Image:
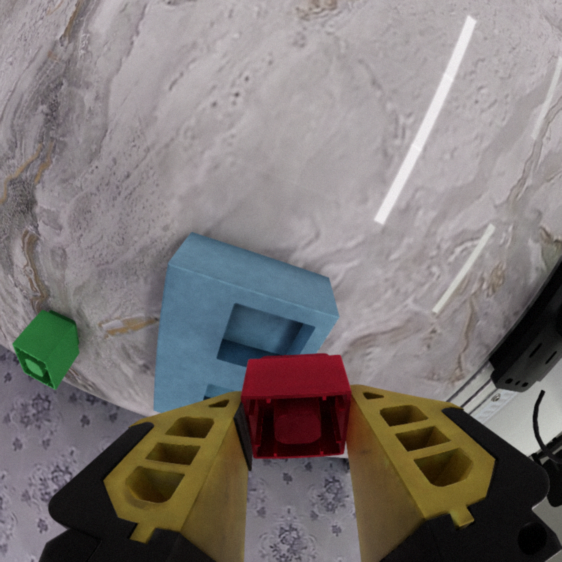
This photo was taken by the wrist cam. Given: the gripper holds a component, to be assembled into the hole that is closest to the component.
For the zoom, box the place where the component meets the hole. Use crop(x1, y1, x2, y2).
crop(190, 260, 460, 530)
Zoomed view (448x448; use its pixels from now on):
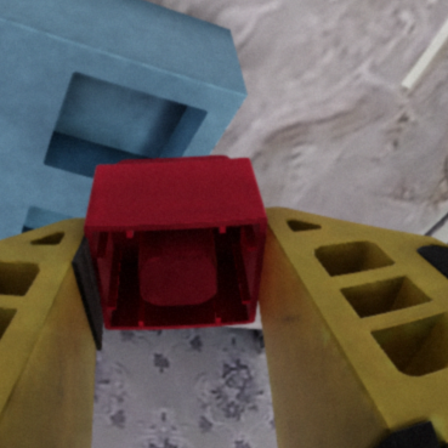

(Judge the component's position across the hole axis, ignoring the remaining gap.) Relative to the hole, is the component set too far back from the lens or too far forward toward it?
Too far forward toward the lens, 1.4 mm.

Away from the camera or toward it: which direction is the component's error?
Toward the camera.

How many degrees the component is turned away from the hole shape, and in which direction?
24° counterclockwise

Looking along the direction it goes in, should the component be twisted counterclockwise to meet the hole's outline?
No.

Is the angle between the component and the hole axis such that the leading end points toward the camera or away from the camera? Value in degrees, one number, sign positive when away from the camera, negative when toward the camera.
12

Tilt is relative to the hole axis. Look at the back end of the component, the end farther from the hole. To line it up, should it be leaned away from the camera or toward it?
Away

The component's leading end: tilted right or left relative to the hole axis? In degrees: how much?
right, 1°

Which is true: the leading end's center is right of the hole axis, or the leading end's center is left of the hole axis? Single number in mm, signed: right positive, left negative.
13.8

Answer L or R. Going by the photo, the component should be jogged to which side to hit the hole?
L
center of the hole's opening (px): (120, 140)
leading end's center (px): (175, 203)
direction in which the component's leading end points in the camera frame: [0.02, -0.33, 0.95]
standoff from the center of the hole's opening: 22.3 mm
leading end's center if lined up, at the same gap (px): (115, 206)
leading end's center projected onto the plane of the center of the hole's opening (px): (172, 137)
